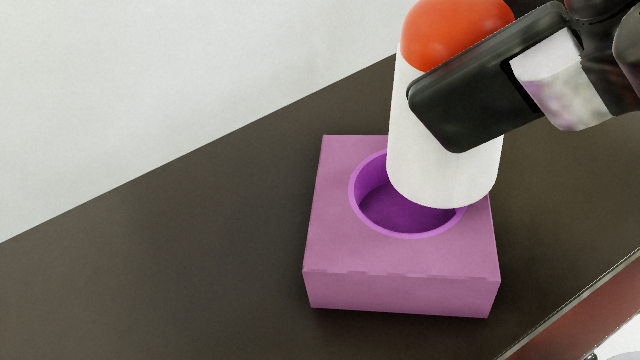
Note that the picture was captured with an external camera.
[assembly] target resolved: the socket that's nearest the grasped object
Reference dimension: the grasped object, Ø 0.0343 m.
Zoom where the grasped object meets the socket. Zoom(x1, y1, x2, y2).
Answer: zoom(250, 0, 570, 320)
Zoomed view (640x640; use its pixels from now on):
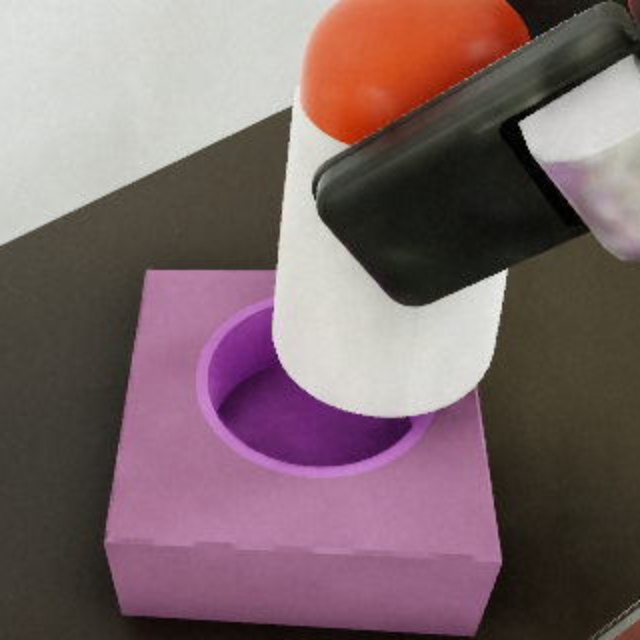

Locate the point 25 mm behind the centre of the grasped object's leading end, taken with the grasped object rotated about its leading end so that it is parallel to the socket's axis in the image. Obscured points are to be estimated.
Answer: x=395, y=226

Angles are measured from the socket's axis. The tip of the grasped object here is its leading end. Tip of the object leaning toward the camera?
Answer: Yes

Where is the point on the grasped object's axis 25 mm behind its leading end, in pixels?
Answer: x=394, y=219

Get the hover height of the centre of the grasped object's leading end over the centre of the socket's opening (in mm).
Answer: 3.5

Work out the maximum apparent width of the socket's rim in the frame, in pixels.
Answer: 219

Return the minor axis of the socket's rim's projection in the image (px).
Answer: 166

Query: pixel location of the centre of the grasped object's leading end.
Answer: x=379, y=342

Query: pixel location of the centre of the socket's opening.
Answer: x=315, y=377

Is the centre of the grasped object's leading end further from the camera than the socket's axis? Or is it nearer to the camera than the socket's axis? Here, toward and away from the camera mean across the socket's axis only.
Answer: further

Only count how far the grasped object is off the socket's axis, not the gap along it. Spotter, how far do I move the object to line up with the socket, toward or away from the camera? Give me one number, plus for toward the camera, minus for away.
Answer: +5.7 mm

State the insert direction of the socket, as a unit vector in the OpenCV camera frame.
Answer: [0.10, 0.65, 0.75]

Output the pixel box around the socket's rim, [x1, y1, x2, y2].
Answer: [207, 300, 425, 467]

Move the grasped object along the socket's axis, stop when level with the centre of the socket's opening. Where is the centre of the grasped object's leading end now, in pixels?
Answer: x=377, y=356

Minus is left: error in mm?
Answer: 9.7 mm

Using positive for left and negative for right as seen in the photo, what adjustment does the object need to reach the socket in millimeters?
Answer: +9.7 mm
